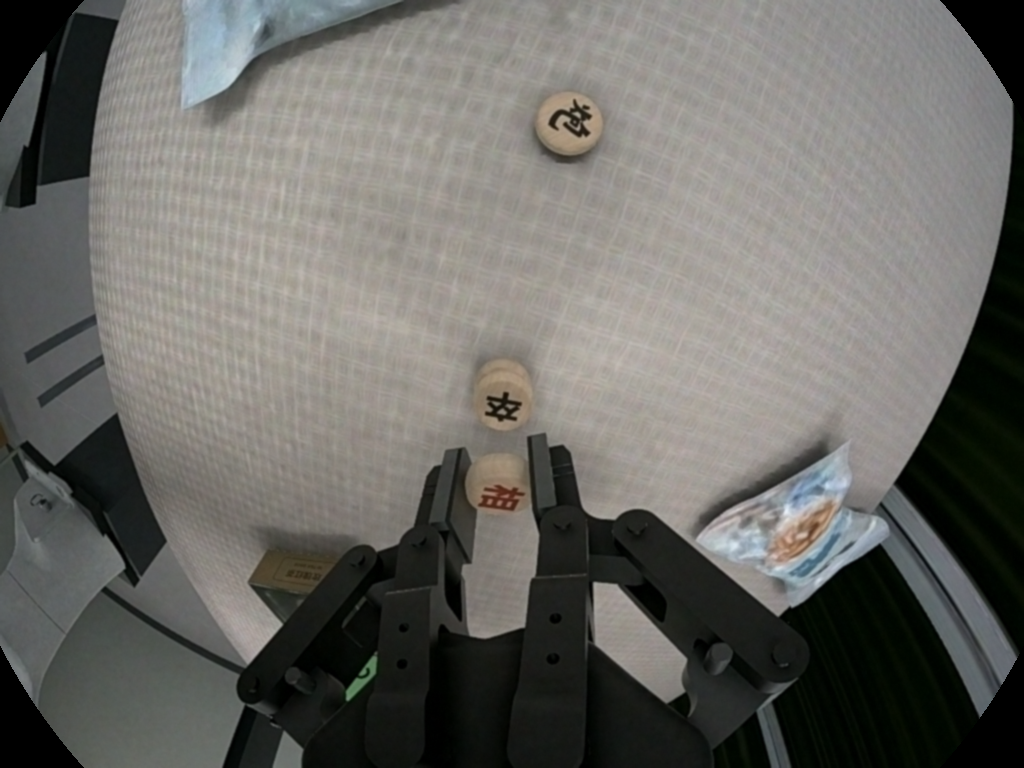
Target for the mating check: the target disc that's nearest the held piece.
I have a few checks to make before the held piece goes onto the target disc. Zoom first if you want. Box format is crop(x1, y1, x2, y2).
crop(390, 340, 570, 520)
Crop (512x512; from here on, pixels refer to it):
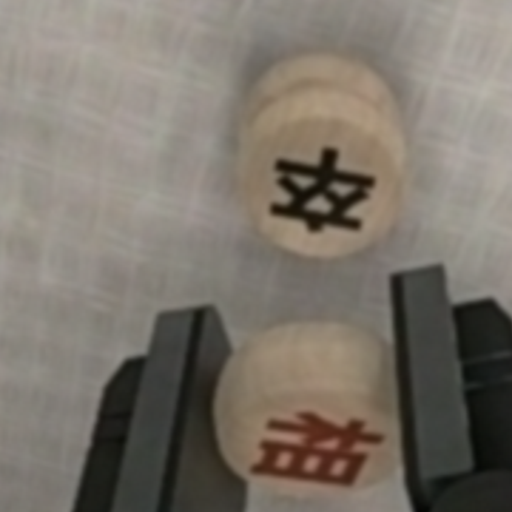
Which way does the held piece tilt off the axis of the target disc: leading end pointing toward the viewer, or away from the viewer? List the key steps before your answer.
If it were straight, the held piece would be seen about 40° from end-on
It's seen about 51° from end-on
Its back end leans 51 - 40 = 11° away from the viewer, so its leading end points toward the viewer
Answer: Toward
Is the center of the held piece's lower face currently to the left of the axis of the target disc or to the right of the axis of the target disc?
Right
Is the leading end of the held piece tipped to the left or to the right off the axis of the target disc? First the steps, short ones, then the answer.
Leading end at (315, 378)
10 mm back along its center line: (317, 443)
If it were straight, that would be at (311, 432)
The difference has a component of 7.4 px to the right
At about 8.56 px/mm, that's 7.4 / 8.56 = 0.9 mm
Its back end leans asin(0.9 / 10) = 5° that way, so its leading end points to the left
Answer: Left
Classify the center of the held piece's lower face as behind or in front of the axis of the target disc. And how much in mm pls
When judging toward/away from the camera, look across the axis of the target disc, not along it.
Behind, 10.7 mm
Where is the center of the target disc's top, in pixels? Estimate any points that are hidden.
(321, 191)
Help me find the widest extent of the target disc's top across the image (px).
167 px
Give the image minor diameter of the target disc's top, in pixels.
143 px
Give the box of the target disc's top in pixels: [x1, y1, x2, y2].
[238, 116, 404, 260]
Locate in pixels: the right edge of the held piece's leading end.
(409, 379)
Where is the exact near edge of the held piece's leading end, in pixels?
(322, 314)
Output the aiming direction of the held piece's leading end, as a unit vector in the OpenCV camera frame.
[-0.04, -0.62, 0.79]
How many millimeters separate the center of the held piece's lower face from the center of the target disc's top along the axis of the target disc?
27.5 mm
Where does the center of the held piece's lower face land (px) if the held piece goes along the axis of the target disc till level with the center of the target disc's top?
(325, 255)
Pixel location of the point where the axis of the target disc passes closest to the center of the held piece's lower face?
(310, 308)
